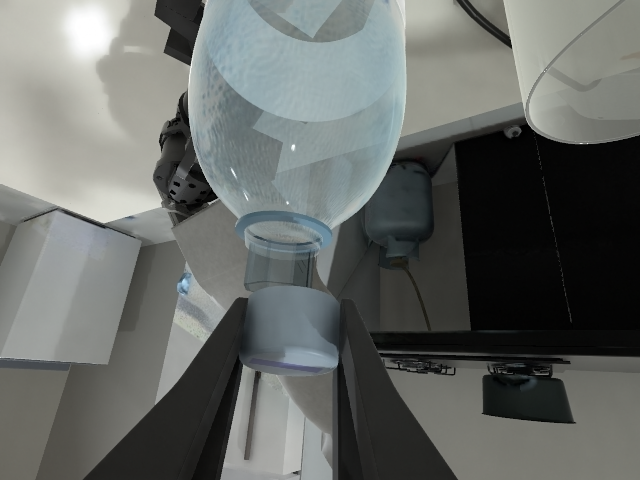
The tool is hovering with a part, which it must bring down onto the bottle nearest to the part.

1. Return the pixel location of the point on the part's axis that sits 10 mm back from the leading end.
(290, 339)
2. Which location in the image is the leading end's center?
(293, 306)
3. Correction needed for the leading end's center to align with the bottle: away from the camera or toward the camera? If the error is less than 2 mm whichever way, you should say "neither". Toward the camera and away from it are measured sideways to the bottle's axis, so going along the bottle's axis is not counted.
Away
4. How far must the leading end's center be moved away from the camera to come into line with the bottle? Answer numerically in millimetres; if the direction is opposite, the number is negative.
4.4
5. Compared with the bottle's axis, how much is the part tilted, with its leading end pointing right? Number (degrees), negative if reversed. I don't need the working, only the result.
0
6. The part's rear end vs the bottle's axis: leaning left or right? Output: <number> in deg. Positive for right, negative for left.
0
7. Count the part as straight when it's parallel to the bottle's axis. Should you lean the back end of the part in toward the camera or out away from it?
away
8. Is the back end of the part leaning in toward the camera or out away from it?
toward
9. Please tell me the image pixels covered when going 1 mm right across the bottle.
3.1
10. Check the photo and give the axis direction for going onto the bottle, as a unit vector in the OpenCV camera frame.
[0.07, -0.93, 0.37]
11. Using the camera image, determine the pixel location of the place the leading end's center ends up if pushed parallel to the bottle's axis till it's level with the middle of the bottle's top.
(295, 288)
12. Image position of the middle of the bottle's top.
(277, 290)
